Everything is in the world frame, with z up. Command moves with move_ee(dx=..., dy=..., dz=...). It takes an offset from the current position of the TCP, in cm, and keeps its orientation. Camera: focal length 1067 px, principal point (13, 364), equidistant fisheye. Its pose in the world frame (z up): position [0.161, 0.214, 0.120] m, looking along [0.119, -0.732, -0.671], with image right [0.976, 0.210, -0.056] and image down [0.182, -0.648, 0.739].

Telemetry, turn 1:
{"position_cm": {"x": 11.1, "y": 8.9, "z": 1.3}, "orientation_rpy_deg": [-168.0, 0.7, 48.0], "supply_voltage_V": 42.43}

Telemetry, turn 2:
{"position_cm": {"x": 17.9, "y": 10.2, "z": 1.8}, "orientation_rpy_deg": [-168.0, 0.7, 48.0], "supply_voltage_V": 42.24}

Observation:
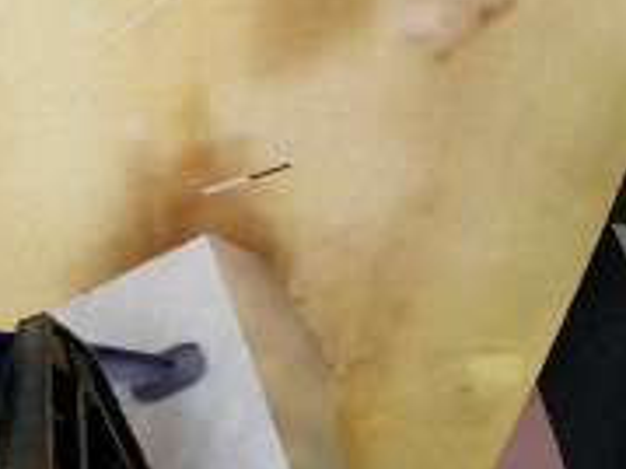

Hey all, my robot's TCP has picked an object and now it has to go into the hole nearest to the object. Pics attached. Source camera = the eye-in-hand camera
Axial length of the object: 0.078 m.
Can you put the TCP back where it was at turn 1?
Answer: move_ee(dx=-6.8, dy=-1.3, dz=-0.5)
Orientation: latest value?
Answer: [-168.0, 0.7, 48.0]
